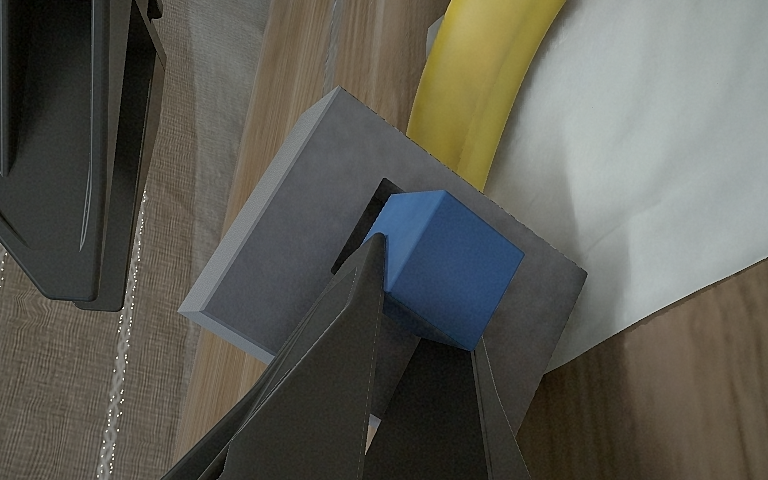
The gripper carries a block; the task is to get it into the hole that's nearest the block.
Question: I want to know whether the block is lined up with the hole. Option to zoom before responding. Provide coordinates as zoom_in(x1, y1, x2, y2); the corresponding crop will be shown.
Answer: zoom_in(250, 100, 550, 400)
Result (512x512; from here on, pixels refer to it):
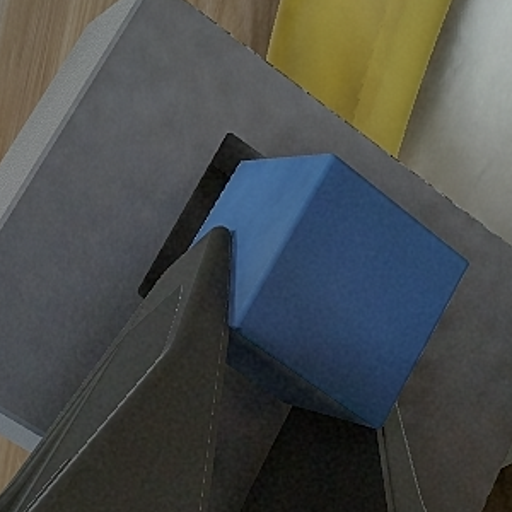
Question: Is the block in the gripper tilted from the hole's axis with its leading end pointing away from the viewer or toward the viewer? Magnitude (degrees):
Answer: Toward, 1°
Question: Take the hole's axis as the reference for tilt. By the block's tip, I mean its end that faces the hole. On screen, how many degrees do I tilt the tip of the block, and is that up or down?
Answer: 6°, down
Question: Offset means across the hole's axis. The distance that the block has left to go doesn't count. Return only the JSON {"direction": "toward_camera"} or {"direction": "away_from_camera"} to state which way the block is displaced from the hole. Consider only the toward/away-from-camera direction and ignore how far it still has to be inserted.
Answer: {"direction": "toward_camera"}
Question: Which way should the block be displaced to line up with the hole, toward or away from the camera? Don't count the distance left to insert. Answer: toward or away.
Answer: away
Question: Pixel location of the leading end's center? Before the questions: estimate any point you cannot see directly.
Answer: (263, 283)
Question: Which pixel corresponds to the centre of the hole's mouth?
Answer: (259, 262)
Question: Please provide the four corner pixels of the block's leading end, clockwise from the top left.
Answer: (240, 159), (368, 256), (285, 404), (148, 312)
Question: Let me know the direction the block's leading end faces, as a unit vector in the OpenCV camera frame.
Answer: [-0.44, -0.02, 0.90]
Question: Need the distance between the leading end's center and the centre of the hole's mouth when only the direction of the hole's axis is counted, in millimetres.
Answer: 2.2 mm
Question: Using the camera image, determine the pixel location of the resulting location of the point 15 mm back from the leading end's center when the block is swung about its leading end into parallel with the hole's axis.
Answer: (312, 276)
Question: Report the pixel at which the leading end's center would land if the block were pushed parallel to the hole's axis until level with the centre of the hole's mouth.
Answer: (256, 284)
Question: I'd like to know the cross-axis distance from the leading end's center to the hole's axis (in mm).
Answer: 3.2 mm
